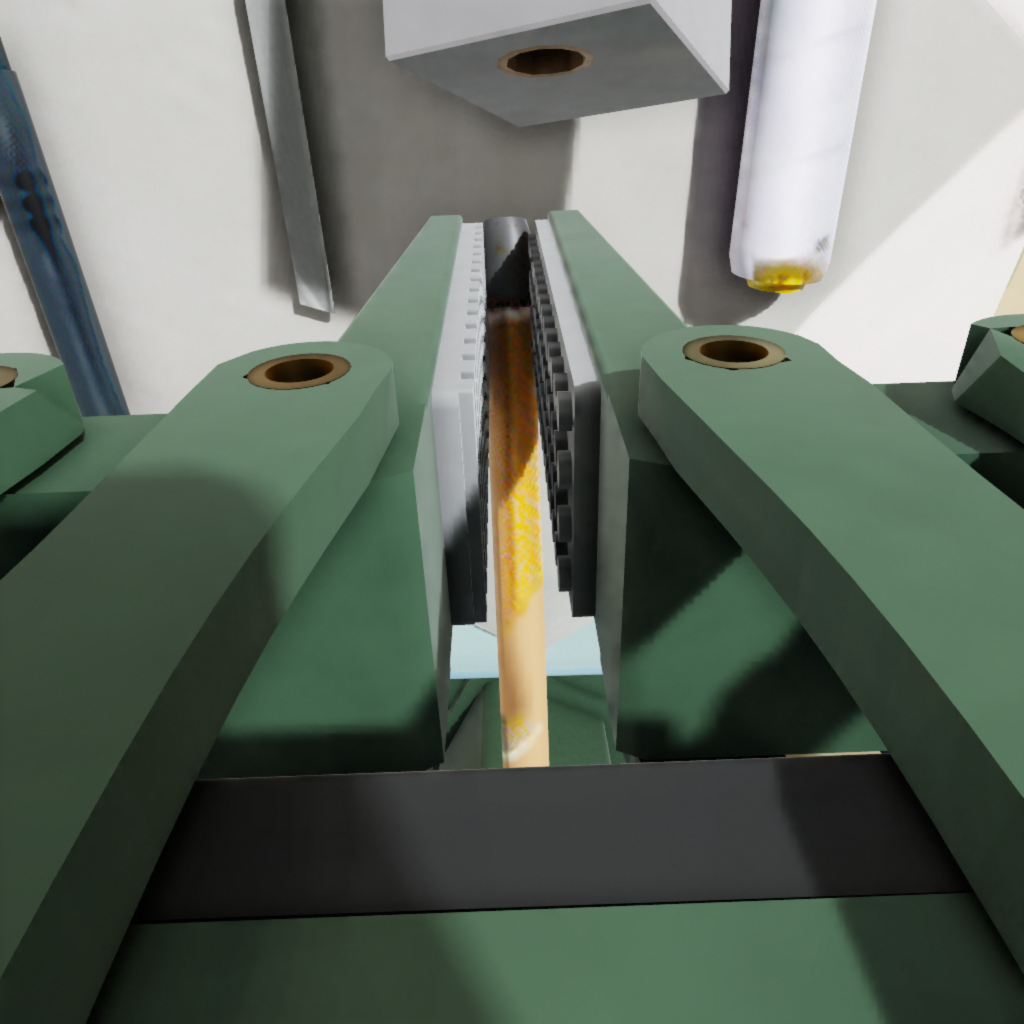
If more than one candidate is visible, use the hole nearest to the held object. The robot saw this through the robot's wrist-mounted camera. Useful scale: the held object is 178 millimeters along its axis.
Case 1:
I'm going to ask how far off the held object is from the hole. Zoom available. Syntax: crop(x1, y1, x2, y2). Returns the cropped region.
crop(230, 0, 790, 560)
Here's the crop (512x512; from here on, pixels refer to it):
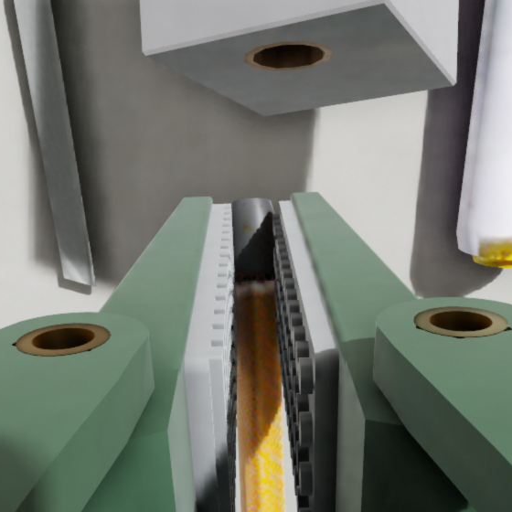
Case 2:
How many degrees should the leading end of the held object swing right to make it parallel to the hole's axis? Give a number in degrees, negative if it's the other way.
1
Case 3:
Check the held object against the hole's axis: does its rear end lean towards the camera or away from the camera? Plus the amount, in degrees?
Towards, 1°
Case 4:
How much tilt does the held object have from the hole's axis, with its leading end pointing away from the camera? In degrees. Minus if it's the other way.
1
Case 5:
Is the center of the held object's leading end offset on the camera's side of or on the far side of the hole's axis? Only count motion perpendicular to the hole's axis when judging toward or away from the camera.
Far side
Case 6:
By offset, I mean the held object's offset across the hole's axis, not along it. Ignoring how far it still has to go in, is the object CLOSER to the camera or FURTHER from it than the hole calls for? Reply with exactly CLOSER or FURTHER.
FURTHER
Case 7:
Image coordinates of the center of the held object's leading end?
(251, 201)
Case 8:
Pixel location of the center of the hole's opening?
(288, 56)
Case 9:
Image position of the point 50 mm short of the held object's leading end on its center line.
(262, 495)
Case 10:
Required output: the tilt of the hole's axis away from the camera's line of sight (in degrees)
73°
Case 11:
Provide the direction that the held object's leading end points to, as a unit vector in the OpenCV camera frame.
[-0.04, -0.98, -0.19]
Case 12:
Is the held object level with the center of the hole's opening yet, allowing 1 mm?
No
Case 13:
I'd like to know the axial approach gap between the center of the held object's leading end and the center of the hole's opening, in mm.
20.9 mm
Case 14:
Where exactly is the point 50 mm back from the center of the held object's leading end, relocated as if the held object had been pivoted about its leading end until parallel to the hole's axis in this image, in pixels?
(258, 494)
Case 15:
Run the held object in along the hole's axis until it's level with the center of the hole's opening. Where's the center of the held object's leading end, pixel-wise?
(247, 63)
